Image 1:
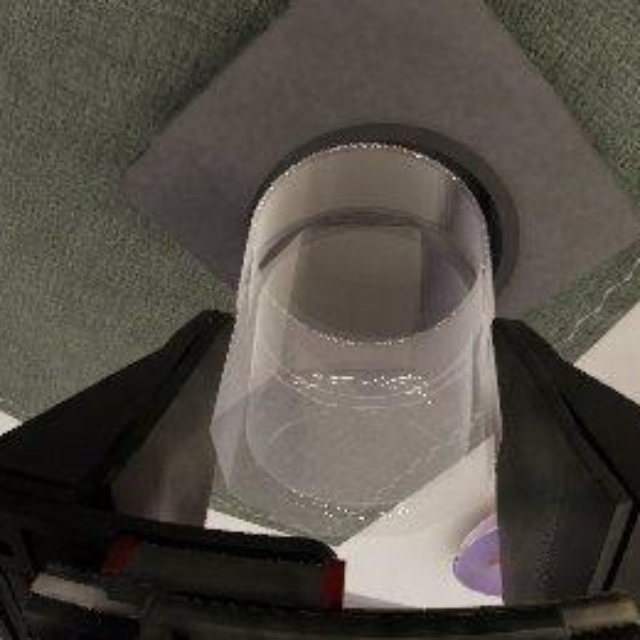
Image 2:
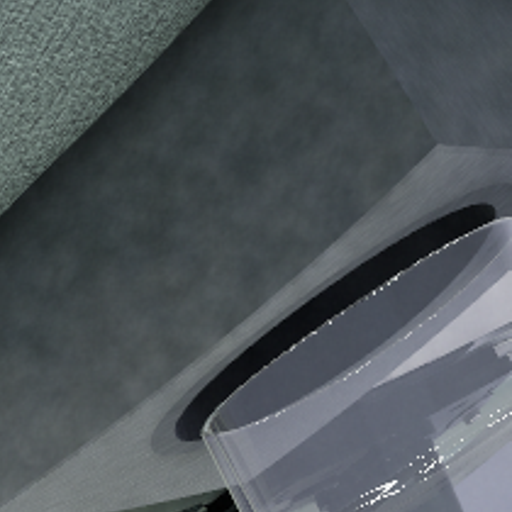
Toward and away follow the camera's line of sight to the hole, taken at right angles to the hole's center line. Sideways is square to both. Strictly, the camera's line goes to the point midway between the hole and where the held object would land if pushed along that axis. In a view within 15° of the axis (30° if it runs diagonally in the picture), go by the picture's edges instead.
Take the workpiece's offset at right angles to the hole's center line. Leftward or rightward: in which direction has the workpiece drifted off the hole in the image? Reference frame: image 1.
Leftward

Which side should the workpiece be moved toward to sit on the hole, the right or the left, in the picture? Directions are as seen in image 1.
right

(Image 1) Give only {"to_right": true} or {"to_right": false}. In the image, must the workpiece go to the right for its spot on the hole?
{"to_right": true}

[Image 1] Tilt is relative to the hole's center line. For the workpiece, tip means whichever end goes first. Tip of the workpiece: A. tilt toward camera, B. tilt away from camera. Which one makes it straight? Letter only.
A

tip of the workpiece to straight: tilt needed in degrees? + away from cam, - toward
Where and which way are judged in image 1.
-3.2°

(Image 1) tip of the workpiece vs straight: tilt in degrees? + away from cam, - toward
+3.2°
